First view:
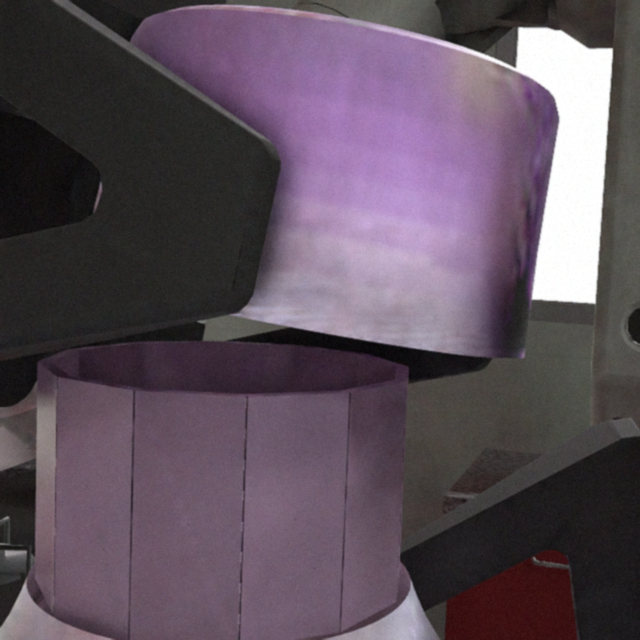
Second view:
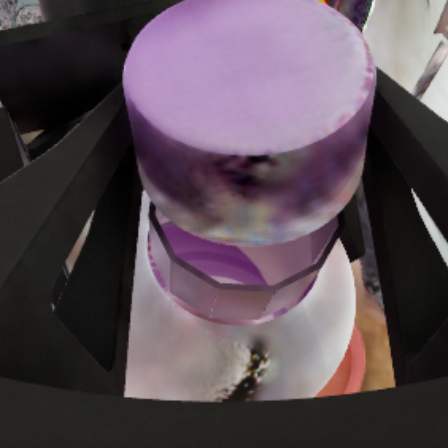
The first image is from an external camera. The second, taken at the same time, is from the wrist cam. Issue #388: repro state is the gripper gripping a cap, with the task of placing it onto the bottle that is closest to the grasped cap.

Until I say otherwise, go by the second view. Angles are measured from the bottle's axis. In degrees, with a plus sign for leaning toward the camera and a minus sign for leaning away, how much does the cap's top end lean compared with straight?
-3°

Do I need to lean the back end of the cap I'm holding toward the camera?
Yes.
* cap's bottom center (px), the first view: (301, 318)
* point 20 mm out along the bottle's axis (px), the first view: (233, 188)

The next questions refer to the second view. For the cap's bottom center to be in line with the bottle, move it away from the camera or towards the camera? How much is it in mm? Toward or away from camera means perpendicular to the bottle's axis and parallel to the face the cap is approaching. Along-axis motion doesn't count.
towards, 9.7 mm

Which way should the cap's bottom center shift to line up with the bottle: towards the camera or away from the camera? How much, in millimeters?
towards, 9.7 mm
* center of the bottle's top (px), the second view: (249, 201)
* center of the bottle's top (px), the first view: (227, 363)
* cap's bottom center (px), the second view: (250, 149)

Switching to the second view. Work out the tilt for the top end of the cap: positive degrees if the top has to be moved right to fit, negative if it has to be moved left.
+8°

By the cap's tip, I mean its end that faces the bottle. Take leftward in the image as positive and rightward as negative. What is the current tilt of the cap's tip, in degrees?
-8°
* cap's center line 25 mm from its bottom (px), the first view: (343, 93)

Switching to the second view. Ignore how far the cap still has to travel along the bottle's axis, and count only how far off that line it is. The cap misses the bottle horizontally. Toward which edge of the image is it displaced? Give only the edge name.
left

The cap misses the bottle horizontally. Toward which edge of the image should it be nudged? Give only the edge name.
right
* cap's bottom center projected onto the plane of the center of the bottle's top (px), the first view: (299, 373)
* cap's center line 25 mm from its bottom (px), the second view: (249, 66)
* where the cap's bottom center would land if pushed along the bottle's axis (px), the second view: (247, 163)

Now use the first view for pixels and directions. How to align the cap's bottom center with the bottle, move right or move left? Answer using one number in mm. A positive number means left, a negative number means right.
8.1

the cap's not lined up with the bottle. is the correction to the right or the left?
to the left

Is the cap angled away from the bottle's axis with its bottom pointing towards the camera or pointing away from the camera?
towards

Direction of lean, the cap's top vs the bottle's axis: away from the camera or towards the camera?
away
